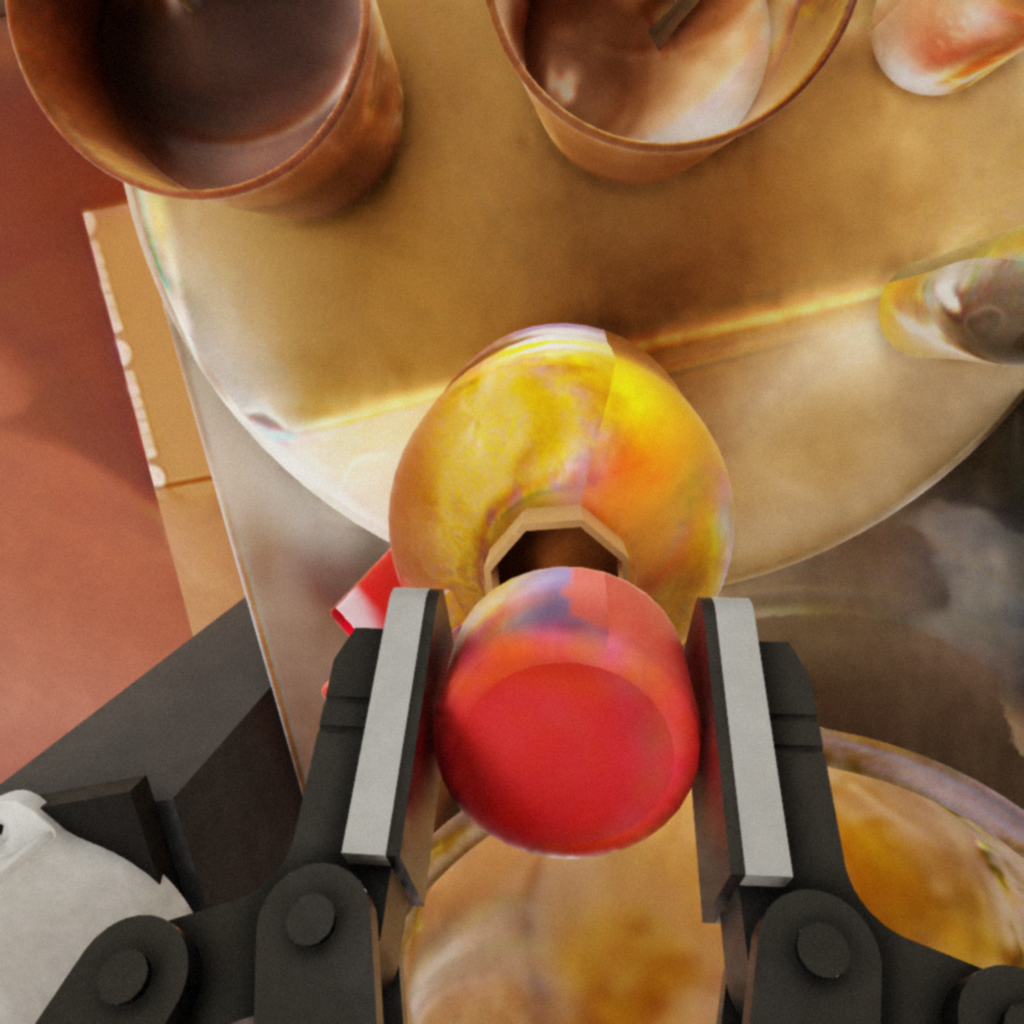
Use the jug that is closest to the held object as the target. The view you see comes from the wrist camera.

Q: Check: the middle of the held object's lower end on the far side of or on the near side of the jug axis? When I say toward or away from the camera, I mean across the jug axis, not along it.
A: far side
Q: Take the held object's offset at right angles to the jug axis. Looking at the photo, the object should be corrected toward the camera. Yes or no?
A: Yes
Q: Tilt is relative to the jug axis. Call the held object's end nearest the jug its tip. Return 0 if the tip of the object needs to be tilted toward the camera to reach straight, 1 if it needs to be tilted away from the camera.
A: 1
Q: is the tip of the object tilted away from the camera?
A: no
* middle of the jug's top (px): (558, 593)
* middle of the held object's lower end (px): (567, 670)
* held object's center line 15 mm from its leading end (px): (566, 726)
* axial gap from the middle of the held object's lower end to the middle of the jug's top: 34.4 mm
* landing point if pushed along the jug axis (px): (566, 605)
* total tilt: 9°
